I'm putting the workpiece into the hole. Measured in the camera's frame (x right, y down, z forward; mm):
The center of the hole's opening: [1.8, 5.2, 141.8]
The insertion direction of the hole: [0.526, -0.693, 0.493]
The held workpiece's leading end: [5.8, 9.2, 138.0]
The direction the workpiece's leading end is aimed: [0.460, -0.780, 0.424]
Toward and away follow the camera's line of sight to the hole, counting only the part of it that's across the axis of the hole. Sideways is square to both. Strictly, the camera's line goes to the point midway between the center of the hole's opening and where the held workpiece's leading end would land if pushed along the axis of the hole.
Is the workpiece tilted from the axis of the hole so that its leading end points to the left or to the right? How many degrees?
6° left

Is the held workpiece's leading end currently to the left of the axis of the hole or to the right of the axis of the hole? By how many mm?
5.7 mm right

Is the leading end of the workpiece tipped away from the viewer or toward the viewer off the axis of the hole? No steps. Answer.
toward

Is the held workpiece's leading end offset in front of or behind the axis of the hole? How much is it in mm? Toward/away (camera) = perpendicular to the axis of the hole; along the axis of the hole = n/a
2.5 mm in front
